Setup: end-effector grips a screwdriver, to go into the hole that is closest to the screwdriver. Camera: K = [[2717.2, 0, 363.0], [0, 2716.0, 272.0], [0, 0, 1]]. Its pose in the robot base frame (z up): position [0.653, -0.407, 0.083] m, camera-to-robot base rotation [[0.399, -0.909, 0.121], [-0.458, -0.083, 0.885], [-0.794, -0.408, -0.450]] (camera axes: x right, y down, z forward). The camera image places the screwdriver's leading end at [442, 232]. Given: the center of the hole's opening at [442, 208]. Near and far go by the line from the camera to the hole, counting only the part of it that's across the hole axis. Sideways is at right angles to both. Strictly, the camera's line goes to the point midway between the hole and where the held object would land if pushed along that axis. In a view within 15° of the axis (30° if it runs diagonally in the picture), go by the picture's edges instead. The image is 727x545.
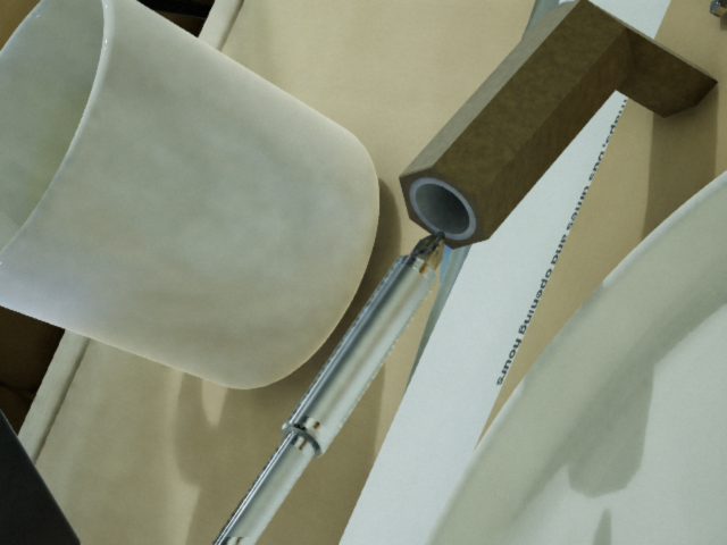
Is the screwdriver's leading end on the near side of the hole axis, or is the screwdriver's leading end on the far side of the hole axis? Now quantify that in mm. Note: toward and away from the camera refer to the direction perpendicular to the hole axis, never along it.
2.0 mm to the near side
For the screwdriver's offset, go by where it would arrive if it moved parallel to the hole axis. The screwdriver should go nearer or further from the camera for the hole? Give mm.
Further, 2.0 mm.
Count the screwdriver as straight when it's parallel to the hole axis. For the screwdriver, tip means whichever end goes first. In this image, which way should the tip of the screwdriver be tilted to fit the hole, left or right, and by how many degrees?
Right, 5.8 degrees
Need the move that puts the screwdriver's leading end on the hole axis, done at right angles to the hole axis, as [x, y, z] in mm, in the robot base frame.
[0.1, 3.0, 2.2]
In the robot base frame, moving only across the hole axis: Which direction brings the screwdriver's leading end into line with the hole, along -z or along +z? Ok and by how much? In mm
2.2 mm +z
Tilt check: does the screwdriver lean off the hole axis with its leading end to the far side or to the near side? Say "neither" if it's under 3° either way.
neither
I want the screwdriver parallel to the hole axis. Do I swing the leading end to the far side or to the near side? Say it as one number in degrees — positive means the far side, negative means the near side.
0.2
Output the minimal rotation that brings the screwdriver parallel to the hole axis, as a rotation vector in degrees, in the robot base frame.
[-2, 5, -1]
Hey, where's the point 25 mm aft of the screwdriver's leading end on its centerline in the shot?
[383, 320]
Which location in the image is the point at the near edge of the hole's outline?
[454, 194]
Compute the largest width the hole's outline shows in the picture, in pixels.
64
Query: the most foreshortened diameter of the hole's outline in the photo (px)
37
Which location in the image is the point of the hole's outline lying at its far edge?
[430, 223]
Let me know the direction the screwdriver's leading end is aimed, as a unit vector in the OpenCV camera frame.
[0.47, -0.69, 0.55]
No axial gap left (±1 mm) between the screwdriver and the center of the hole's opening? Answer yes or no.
no
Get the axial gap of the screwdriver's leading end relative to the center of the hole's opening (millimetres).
5.6
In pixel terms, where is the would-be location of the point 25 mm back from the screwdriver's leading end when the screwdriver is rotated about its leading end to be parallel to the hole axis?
[373, 311]
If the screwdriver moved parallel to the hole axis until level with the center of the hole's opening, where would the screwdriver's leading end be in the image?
[457, 214]
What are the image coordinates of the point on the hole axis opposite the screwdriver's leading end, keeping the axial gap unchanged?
[427, 226]
